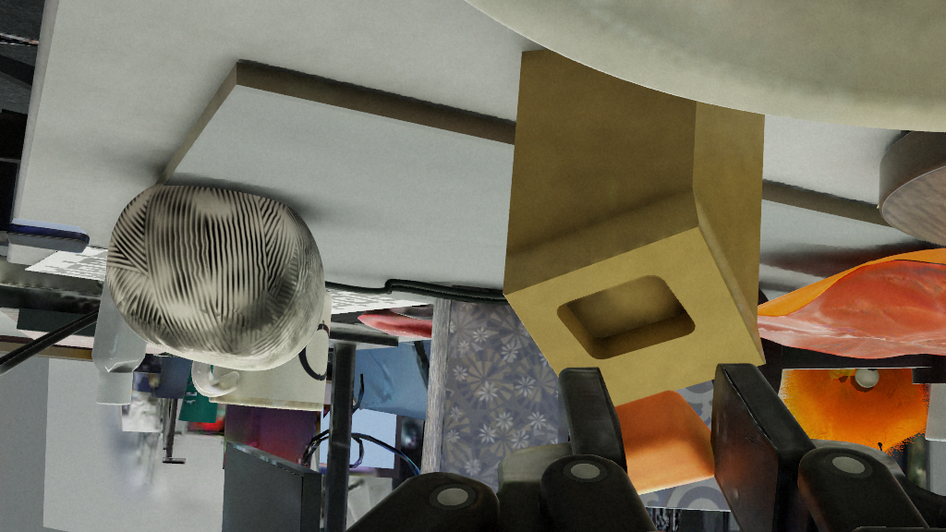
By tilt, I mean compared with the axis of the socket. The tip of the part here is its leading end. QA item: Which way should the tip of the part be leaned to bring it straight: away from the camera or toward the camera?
The tip should be leaned 3° away from the camera.

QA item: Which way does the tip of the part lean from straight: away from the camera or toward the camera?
The tip leans 3° toward the camera.

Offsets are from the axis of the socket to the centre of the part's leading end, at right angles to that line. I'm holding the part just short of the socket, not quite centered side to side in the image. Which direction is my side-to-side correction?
Leftward.

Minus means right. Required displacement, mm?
2.2 mm
